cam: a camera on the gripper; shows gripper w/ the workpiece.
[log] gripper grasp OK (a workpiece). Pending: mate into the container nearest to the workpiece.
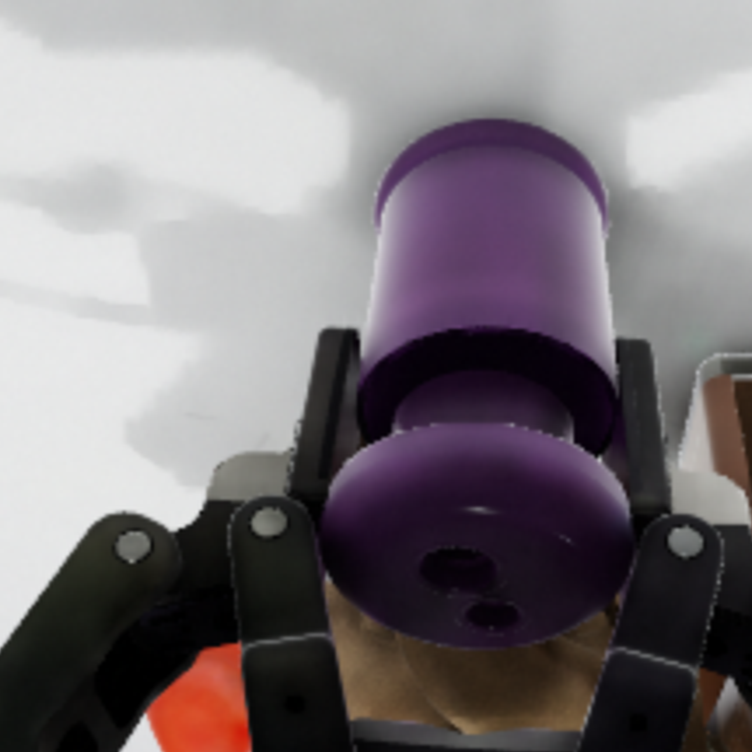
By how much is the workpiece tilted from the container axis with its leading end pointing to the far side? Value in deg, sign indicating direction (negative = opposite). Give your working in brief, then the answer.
If it were straight, the workpiece would be seen about 51° from end-on
It's seen about 49° from end-on
Its tail end leans 51 - 49 = 2° to the near side, so its leading end points to the far side
Answer: 2
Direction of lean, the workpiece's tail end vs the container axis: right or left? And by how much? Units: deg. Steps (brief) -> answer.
Leading end at (483, 433)
30 mm back along its center line: (473, 590)
If it were straight, that would be at (477, 594)
The difference has a component of 4.3 px left
At about 7.04 px/mm, that's 4.3 / 7.04 = 0.6 mm
Its tail end leans asin(0.6 / 30) = 1° that way, so its leading end points right
Answer: left, 1°
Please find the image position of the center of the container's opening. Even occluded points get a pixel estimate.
(487, 420)
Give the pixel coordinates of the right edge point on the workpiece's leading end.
(573, 436)
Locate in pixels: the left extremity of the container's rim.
(364, 416)
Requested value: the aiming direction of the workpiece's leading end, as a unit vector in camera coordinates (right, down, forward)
[0.12, -0.63, 0.77]
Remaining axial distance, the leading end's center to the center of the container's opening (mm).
1.1 mm
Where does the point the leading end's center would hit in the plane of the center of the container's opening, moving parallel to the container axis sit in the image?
(483, 427)
